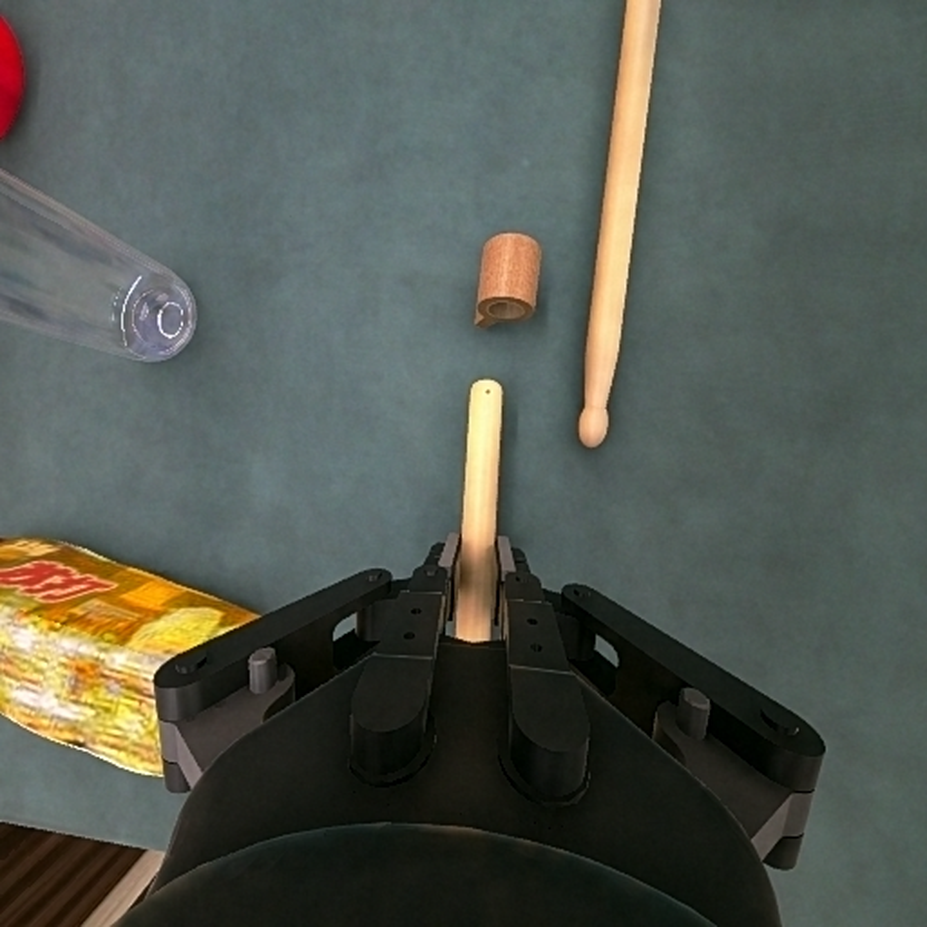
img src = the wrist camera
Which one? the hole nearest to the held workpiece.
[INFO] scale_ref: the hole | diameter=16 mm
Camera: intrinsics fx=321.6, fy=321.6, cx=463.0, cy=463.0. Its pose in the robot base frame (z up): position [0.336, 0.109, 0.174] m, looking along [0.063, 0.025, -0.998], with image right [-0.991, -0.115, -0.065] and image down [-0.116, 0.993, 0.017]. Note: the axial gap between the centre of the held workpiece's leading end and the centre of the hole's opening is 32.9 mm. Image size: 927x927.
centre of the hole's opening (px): (505, 310)
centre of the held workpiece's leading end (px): (487, 381)
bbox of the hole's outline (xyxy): [488, 302, 522, 318]
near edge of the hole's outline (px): (506, 302)
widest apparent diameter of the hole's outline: 34 px
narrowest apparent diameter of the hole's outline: 16 px
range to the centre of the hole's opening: 16.7 cm
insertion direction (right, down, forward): [0.11, -0.99, -0.02]
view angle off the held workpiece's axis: 71°
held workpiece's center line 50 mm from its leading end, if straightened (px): (474, 485)
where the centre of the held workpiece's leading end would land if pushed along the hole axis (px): (495, 311)
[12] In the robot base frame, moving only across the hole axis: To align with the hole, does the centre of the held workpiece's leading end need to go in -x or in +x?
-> -x
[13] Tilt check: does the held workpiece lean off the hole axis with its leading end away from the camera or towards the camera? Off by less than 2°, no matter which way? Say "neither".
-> away
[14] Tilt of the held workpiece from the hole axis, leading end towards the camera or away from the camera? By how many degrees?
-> away, 6°
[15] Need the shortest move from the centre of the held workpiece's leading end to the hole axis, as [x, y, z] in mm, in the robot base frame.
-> [-4.6, 0.0, 1.7]
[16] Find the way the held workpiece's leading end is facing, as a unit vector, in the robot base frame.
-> [0.06, -0.99, -0.10]
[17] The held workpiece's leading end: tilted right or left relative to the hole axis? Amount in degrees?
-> left, 3°
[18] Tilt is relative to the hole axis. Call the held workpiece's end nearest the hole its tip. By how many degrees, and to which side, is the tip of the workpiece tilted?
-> 3° to the left
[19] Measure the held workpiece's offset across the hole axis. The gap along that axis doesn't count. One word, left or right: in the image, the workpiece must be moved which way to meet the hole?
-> right
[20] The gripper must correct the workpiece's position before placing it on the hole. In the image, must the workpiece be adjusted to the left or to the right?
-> To the right
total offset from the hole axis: 5 mm
